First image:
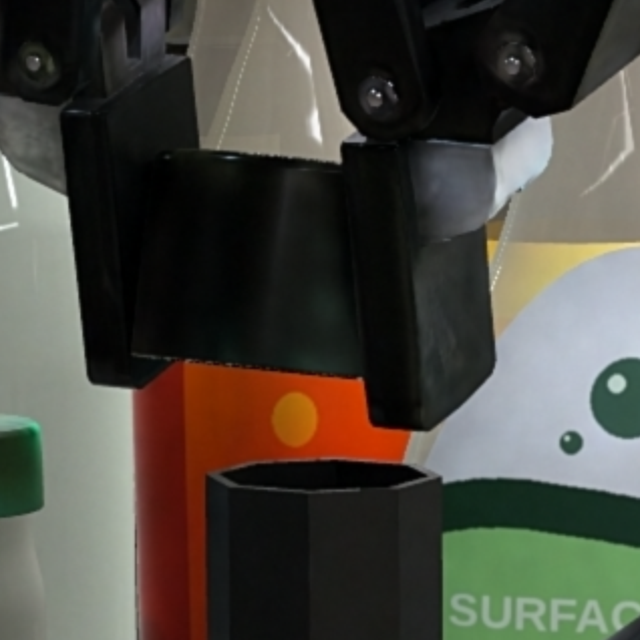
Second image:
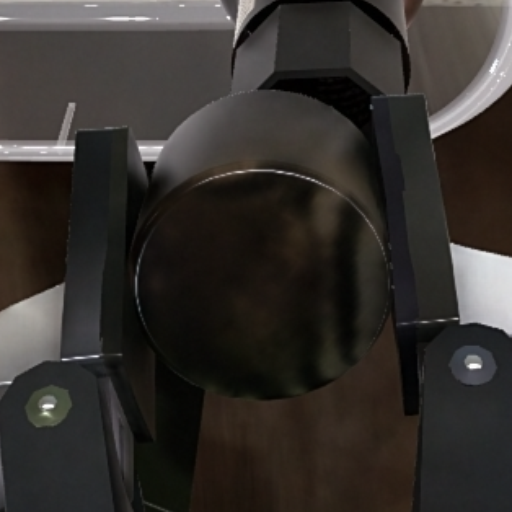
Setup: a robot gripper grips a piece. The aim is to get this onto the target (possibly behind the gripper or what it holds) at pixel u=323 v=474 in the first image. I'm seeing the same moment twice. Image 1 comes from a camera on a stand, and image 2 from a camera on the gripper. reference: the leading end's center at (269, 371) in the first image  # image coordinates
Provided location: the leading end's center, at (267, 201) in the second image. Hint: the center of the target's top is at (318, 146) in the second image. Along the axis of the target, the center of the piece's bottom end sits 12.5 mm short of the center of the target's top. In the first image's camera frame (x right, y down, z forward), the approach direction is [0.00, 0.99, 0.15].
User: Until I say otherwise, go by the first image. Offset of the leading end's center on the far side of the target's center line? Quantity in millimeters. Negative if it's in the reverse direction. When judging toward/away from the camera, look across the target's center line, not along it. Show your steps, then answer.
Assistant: The first image: leading end at (269, 371), target at (323, 474)
The second image: leading end at (267, 201), target at (318, 146)
Let g be the gap along the axis, d the offset away from the first image's camera, and s the offset to the right in the first image
s ≈ -6.6 mm
In the first image it looks 12.8 mm out along the axis: 0.99 g + 0.15 d = 12.8
In the second image it looks 8.0 mm out along the axis: 0.54 g - 0.69 d - 0.48 s = 8.0
Solving: g = 12.5 mm, d = 2.8 mm
So: 2.8

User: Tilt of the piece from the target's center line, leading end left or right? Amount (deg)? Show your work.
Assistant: Leading end at (269, 371)
20 mm back along its center line: (287, 209)
If it were straight, that would be at (267, 208)
The difference has a component of 19.4 px right
At about 8.21 px/mm, that's 19.4 / 8.21 = 2.4 mm
Its back end leans asin(2.4 / 20) = 7° that way, so its leading end points left
So: Left, 7°

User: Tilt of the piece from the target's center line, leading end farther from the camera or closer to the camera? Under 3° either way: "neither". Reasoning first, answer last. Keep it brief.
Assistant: If it were straight, the piece would be seen about 83° from end-on
It's seen about 90° from end-on
Its back end leans 90 - 83 = 7° farther from the camera, so its leading end points closer to the camera
So: Closer
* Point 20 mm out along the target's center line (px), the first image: (322, 312)
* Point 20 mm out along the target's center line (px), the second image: (316, 226)
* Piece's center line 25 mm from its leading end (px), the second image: (262, 288)
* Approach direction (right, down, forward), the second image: [0.01, -0.52, 0.85]
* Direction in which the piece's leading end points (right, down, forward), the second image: [-0.02, -0.37, 0.93]
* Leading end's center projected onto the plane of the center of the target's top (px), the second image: (272, 153)
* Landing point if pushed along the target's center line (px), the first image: (269, 471)
